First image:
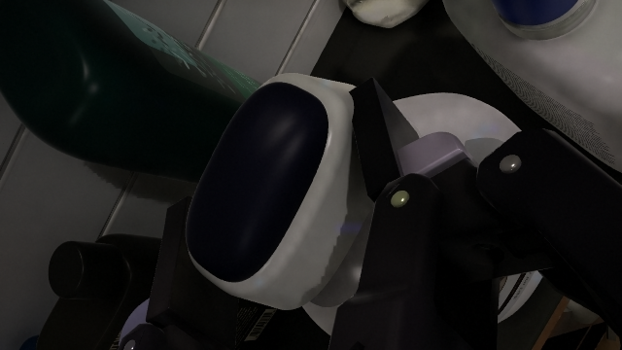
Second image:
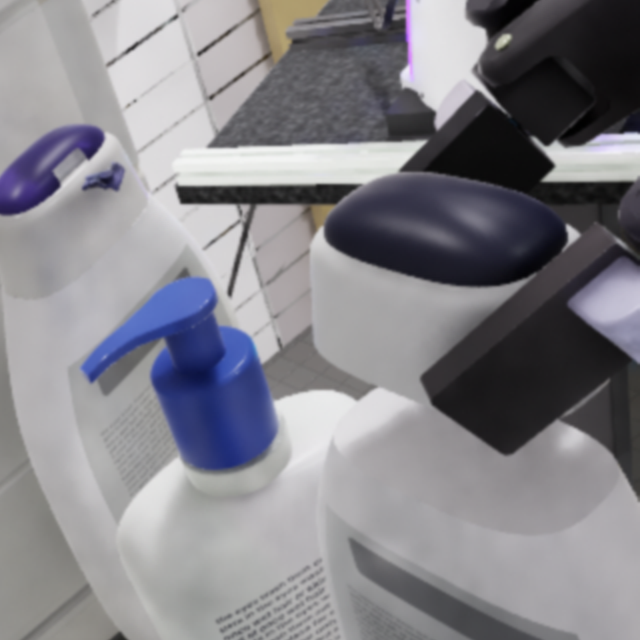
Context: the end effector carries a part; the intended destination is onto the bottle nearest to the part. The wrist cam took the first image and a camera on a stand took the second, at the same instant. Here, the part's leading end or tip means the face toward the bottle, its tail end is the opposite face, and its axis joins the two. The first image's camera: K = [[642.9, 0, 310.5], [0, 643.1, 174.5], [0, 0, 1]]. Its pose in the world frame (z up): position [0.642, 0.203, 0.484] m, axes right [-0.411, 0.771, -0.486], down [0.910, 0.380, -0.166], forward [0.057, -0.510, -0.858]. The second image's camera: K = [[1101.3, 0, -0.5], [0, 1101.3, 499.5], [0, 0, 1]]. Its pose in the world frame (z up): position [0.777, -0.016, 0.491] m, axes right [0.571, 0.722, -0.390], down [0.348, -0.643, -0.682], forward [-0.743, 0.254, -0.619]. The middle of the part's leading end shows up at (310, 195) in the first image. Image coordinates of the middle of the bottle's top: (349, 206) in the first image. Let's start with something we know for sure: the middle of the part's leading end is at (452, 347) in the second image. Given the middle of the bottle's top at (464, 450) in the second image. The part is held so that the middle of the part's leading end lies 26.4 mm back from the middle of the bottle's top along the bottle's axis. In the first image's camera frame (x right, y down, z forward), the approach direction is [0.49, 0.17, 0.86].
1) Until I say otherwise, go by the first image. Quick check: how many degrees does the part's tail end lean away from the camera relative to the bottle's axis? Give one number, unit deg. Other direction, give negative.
-2

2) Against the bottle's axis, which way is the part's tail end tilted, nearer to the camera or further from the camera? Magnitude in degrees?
Nearer, 2 deg

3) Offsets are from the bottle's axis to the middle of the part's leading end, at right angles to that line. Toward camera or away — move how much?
2.0 mm away from the camera.
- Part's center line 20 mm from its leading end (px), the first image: (270, 185)
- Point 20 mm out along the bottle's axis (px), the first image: (316, 197)
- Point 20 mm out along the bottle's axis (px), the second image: (451, 378)
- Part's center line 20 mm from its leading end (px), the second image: (441, 261)
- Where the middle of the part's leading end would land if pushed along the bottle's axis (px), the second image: (469, 443)
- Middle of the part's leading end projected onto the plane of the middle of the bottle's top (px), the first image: (355, 208)
